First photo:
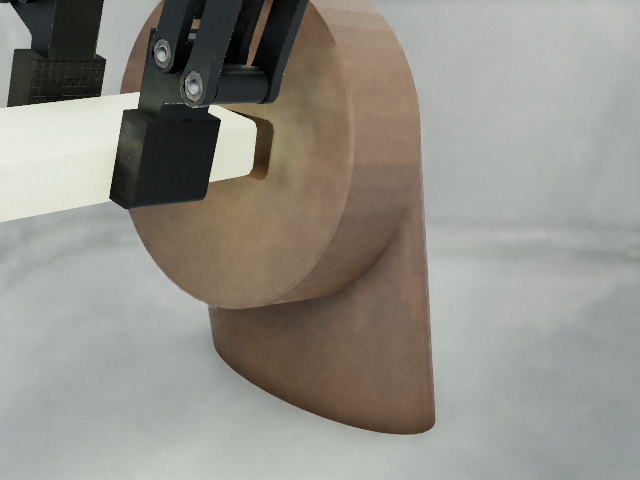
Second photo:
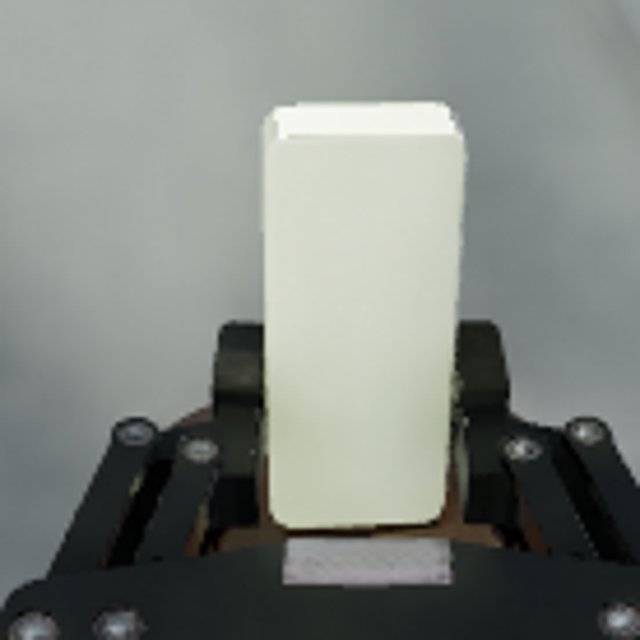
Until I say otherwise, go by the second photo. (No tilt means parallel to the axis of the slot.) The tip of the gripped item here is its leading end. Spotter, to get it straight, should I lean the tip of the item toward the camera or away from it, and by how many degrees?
Away from the camera, 8°
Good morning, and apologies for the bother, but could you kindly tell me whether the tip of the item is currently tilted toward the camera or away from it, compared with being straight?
Toward
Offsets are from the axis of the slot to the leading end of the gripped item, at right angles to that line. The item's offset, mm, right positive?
-1.8 mm
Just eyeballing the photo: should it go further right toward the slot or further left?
It should go further right.
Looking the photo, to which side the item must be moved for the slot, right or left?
Right
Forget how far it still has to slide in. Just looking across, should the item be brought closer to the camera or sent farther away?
farther away
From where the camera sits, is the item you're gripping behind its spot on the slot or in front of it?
In front
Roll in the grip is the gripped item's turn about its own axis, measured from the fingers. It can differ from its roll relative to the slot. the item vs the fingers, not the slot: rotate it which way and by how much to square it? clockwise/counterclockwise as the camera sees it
clockwise, 3°
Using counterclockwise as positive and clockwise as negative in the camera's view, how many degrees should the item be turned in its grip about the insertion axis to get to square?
-3°
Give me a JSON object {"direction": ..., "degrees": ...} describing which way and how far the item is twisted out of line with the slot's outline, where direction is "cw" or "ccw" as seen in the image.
{"direction": "cw", "degrees": 5}
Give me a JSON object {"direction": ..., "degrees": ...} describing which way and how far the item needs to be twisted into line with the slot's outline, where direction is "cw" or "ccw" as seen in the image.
{"direction": "ccw", "degrees": 5}
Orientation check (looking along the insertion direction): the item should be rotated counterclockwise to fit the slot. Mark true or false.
True
